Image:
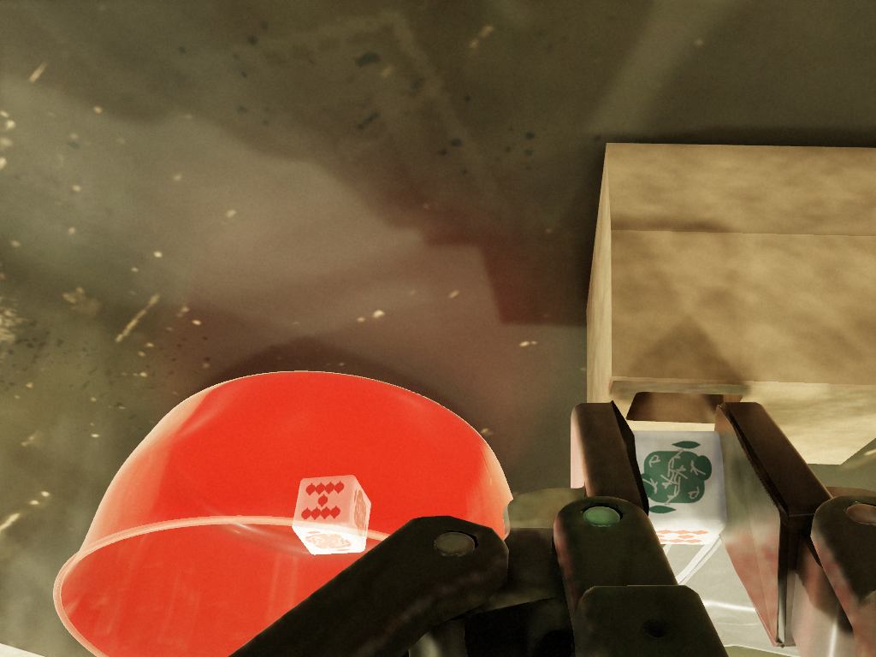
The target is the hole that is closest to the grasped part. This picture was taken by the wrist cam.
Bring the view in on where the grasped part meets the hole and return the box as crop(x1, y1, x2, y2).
crop(550, 310, 780, 540)
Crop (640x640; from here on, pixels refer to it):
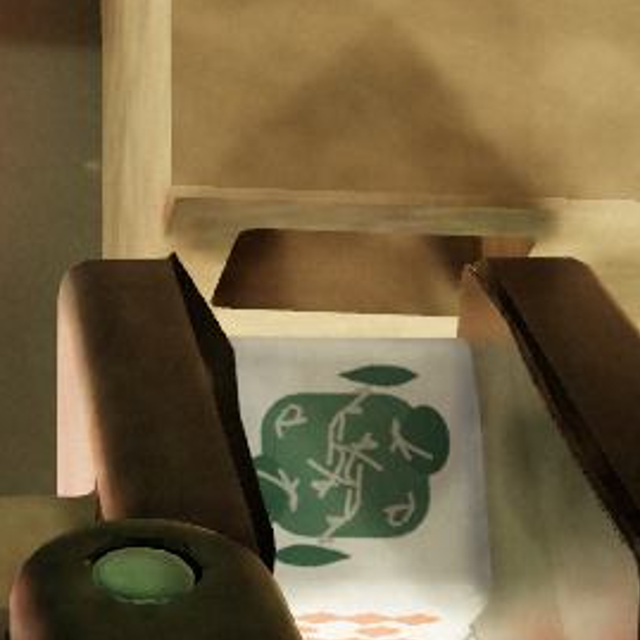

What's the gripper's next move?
Twist the grasped part 2° clockwise, as seen from its back end. Move the grasped part 3 mm to the right and 3 mm away from the viewer. Then push it straight in.

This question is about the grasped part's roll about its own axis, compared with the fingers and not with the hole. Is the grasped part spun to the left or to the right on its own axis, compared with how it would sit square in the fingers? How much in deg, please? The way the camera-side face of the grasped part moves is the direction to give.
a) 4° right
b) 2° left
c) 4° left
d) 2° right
c

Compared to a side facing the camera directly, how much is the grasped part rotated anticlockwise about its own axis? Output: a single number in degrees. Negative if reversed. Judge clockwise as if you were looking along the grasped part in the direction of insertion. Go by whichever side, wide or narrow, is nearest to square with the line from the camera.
-7

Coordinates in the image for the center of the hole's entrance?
(366, 274)

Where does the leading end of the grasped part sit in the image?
(322, 368)

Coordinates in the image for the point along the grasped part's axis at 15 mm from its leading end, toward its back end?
(334, 616)

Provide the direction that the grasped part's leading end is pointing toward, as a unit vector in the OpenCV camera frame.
[0.03, -0.93, 0.37]

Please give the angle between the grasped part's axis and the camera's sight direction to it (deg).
75°

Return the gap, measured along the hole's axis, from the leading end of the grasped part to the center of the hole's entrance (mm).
7 mm

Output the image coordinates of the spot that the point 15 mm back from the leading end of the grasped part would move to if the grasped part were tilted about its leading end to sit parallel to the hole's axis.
(328, 616)

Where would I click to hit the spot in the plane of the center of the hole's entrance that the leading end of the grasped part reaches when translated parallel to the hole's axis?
(319, 263)

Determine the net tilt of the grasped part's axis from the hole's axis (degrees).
2°
